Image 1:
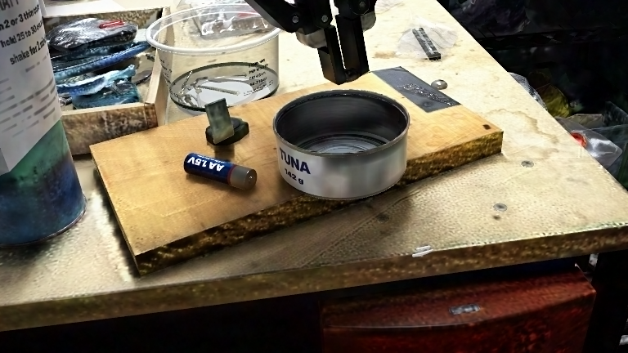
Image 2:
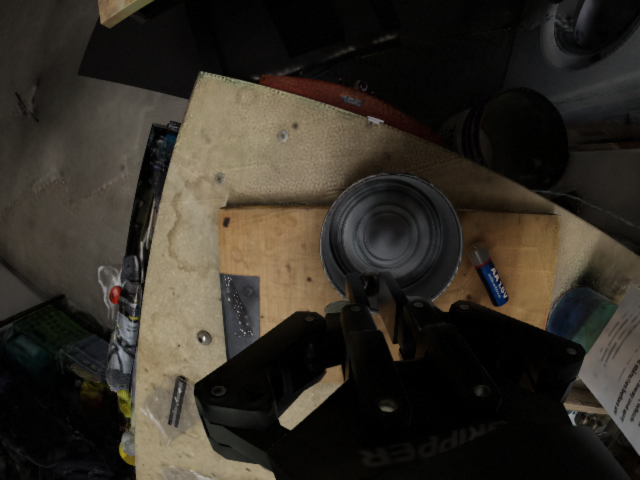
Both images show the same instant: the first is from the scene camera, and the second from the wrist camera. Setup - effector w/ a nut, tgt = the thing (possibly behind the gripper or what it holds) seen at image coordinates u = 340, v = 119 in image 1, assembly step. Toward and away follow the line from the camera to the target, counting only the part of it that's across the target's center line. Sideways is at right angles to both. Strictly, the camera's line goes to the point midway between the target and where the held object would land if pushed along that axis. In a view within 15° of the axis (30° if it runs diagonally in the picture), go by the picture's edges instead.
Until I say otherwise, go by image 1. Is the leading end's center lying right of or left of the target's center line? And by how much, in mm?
right, 5.9 mm
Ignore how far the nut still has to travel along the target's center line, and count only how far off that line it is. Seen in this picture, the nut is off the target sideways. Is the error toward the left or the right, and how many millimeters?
Toward the right, 5.9 mm
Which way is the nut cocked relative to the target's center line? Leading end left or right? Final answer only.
right
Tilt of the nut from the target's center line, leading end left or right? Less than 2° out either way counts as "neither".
right
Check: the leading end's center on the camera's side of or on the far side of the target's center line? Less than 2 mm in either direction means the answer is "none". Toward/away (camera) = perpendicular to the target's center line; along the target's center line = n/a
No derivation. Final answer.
far side
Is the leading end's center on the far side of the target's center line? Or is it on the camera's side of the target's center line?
far side
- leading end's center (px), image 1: (348, 77)
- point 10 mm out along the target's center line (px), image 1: (340, 104)
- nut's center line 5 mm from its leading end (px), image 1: (347, 70)
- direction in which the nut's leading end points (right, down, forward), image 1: [0.19, 0.83, 0.53]
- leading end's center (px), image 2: (367, 284)
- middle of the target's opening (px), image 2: (393, 246)
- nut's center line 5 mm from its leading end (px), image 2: (369, 287)
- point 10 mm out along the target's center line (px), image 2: (395, 250)
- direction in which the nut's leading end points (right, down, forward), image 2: [-0.03, -0.25, 0.97]
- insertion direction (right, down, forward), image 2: [0.08, -0.20, 0.98]
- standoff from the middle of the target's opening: 18.2 mm
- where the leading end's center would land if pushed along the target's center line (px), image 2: (365, 273)
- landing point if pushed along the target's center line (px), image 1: (349, 103)
